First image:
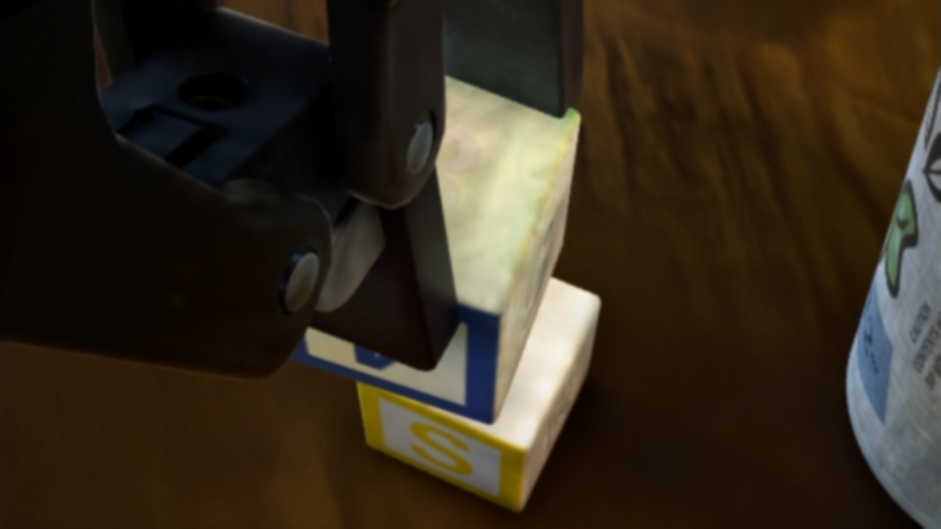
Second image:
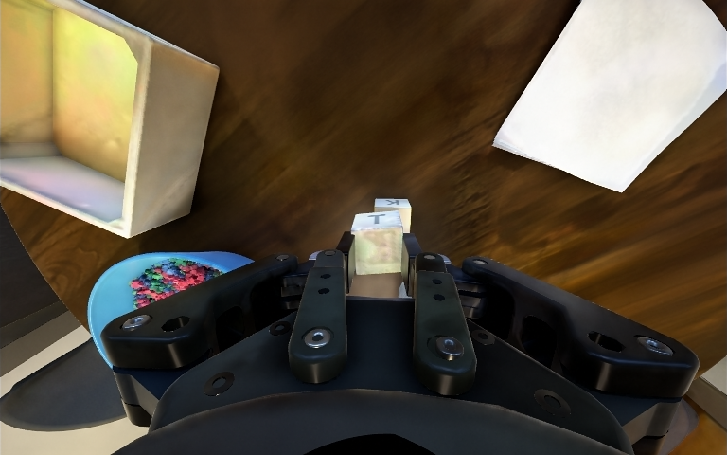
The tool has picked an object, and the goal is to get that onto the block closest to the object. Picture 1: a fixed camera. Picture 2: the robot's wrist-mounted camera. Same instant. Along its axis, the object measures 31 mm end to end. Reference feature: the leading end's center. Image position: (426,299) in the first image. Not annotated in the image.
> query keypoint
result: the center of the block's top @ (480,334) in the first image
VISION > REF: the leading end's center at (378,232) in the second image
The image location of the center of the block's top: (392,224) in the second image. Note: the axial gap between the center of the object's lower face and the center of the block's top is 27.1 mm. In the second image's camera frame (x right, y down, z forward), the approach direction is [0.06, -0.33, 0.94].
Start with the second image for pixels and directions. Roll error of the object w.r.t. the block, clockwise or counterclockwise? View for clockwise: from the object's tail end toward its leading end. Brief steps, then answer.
Across its leading end, its midline runs from (357,234) to (400,230)
Matched to the block, that would run from (357,231) to (400,232)
So it's rolled about 6° counterclockwise
So: counterclockwise
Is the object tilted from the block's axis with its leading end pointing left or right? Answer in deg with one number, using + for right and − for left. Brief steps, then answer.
Leading end at (378,232)
30 mm back along its center line: (378,250)
If it were straight, that would be at (378,250)
The difference has a component of 0.4 px right
At about 1.71 px/mm, that's 0.4 / 1.71 = 0.2 mm
Its tail end leans asin(0.2 / 30) = 0° that way
So: 0
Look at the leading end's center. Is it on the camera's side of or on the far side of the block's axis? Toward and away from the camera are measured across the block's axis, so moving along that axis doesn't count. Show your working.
The second image: leading end at (378,232), block at (392,224)
The first image: leading end at (426,299), block at (480,334)
Let g be the gap along the axis, d the offset away from the second image's camera, and s the offset to the right in the second image
s ≈ -10.5 mm
In the second image it looks 4.1 mm out along the axis: 0.33 g + 0.94 d + 0.08 s = 4.1
In the first image it looks 4.6 mm out along the axis: 0.45 g - 0.29 d + 0.84 s = 4.6
Solving: g = 27.1 mm, d = -4.3 mm
So: camera's side
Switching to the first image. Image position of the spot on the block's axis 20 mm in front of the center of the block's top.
(481,271)
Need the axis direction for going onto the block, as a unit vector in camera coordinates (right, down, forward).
[0.00, 0.50, 0.87]
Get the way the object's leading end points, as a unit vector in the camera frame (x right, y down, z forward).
[-0.01, 0.50, 0.86]
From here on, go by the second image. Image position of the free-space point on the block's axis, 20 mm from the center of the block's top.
(393,233)
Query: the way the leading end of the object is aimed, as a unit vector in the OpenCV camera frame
[0.06, -0.34, 0.94]
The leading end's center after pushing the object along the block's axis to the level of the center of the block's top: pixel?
(378,220)
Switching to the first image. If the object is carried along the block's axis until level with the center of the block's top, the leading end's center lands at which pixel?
(431,383)
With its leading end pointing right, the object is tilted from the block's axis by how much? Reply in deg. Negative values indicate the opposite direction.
0
